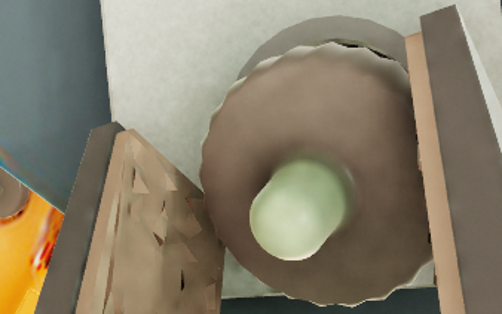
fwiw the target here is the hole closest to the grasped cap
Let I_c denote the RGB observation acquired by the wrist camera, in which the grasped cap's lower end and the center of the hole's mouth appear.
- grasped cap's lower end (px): [334, 165]
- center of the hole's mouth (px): [335, 130]
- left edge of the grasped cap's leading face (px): [219, 157]
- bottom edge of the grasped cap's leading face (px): [340, 282]
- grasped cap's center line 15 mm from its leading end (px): [304, 201]
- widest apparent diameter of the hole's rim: 185 px
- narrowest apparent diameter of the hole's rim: 182 px
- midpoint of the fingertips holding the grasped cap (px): [301, 139]
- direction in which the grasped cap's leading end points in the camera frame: [0.31, -0.20, 0.93]
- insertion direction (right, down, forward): [0.16, 0.00, 0.99]
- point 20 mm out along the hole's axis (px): [325, 136]
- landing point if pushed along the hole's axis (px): [352, 145]

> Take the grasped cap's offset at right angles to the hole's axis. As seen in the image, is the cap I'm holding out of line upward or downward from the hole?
downward

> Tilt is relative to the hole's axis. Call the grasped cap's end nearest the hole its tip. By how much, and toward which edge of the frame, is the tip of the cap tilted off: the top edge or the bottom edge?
11° toward the top edge

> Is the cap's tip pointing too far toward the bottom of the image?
No

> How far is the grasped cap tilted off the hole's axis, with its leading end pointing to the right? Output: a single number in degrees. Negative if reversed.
9

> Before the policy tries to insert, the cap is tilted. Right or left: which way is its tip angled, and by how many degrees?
Right, 9 degrees
